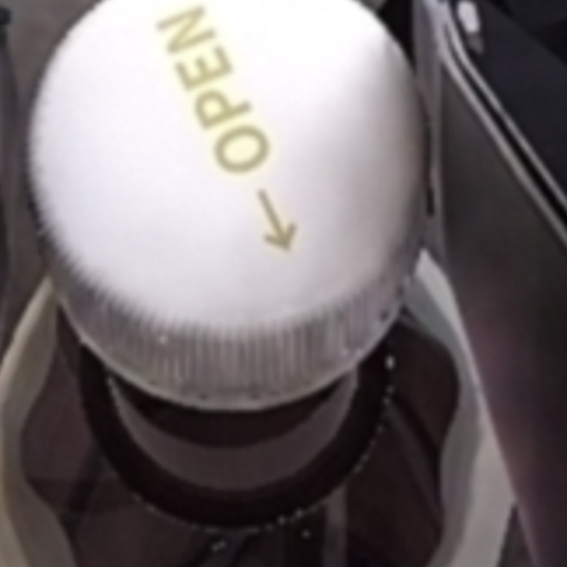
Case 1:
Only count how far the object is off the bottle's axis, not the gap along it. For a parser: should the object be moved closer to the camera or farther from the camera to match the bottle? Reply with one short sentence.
It should be moved farther from the camera.
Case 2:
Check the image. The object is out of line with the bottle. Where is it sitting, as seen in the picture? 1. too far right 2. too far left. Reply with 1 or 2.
1
